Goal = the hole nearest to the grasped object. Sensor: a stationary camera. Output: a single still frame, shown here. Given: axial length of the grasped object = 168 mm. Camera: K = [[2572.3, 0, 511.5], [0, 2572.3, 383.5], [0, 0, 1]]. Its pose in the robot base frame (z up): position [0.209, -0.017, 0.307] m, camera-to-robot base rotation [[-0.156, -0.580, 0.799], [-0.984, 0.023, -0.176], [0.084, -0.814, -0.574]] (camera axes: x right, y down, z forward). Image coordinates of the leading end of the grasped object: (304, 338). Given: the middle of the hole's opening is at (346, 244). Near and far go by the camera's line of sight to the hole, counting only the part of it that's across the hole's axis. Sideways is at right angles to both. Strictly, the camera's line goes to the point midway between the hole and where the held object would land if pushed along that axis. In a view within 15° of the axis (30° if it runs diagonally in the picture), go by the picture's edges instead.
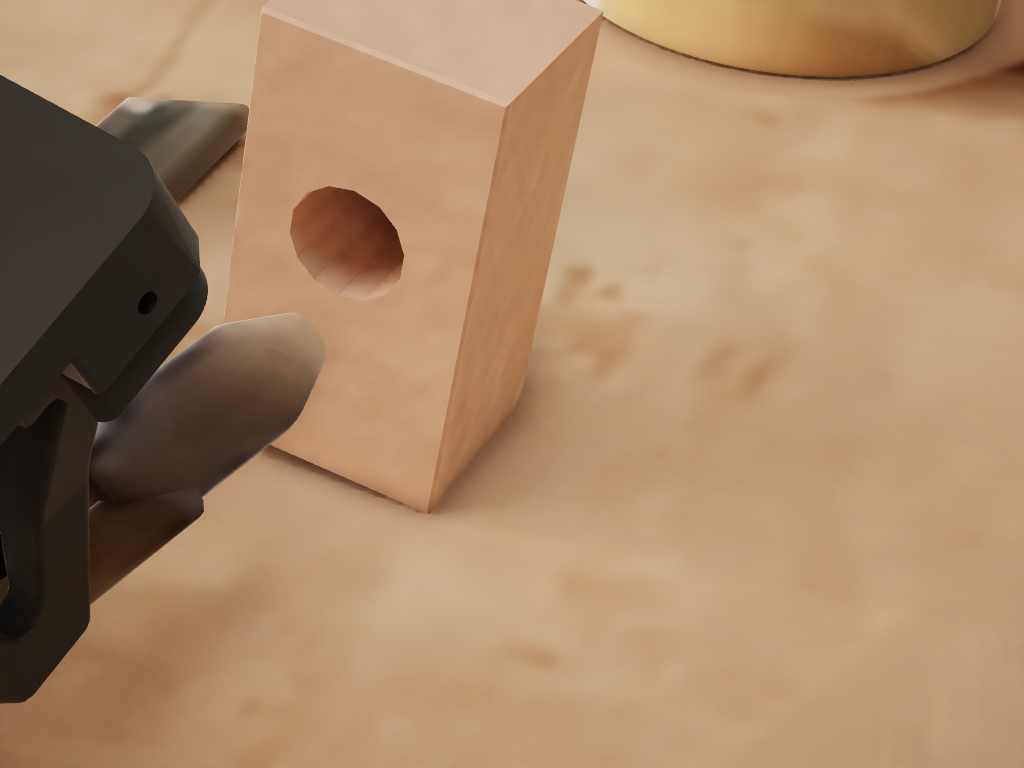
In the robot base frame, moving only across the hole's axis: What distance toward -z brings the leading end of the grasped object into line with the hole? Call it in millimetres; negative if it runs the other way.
3.0

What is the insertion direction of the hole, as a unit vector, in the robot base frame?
[0.83, -0.55, 0.00]

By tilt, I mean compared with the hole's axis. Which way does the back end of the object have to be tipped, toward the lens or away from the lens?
Toward the lens

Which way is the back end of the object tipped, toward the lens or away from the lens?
Away from the lens

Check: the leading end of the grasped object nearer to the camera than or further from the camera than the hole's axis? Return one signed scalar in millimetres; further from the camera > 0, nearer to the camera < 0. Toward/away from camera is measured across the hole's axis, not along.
-7.4

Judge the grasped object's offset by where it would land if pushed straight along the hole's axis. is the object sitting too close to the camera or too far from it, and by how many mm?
too close to the camera, 7.4 mm

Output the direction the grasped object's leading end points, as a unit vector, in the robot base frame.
[0.66, -0.73, 0.18]

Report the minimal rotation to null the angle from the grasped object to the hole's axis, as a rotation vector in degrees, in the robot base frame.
[6, 9, 14]

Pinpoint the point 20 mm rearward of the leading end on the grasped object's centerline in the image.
(206, 414)

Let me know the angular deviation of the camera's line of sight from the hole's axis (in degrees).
40.5

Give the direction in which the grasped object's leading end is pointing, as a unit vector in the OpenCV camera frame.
[0.63, -0.54, 0.55]

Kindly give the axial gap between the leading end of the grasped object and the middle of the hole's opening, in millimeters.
30.1

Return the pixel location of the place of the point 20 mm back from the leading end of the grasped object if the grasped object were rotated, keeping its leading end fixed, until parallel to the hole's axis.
(234, 408)
